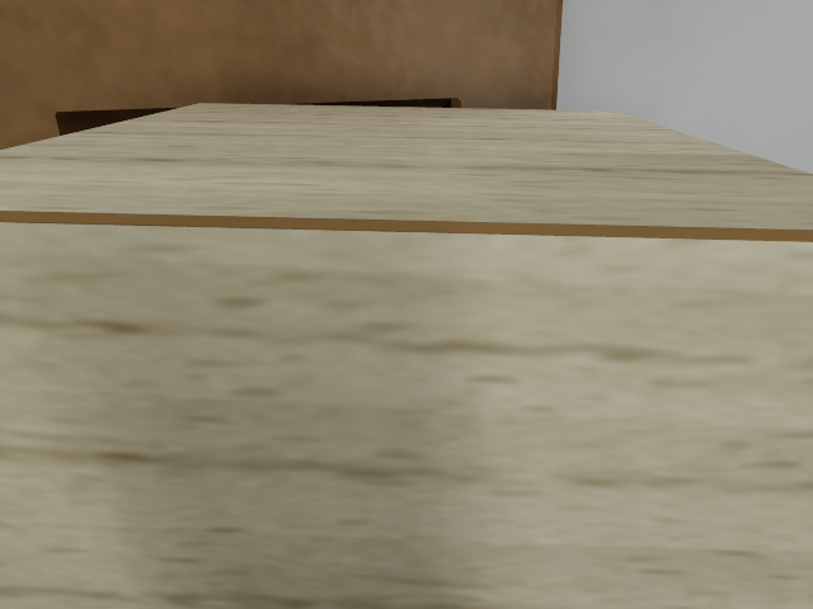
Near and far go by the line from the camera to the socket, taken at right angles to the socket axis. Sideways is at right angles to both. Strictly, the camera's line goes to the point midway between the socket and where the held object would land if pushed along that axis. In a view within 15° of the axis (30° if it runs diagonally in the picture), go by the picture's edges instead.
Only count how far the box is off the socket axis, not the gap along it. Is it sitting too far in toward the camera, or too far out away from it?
Too far in toward the camera
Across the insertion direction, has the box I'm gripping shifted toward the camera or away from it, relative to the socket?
It has shifted toward the camera.
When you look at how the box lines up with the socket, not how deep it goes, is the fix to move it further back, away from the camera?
Yes
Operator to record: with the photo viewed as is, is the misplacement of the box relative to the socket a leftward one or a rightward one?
Rightward
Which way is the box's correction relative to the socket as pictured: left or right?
Left
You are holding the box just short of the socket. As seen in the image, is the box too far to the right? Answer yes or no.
Yes
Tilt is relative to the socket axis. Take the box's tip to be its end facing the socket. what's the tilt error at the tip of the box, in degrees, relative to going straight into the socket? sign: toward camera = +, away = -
+2.5°
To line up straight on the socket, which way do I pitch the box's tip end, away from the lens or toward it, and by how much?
Away from the lens, 2.5°
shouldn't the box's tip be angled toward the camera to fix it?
no
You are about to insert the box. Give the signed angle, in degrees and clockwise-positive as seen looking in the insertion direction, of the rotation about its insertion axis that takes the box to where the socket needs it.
-2.9°
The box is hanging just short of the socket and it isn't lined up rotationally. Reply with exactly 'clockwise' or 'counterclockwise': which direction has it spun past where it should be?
clockwise
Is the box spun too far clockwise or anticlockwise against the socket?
clockwise
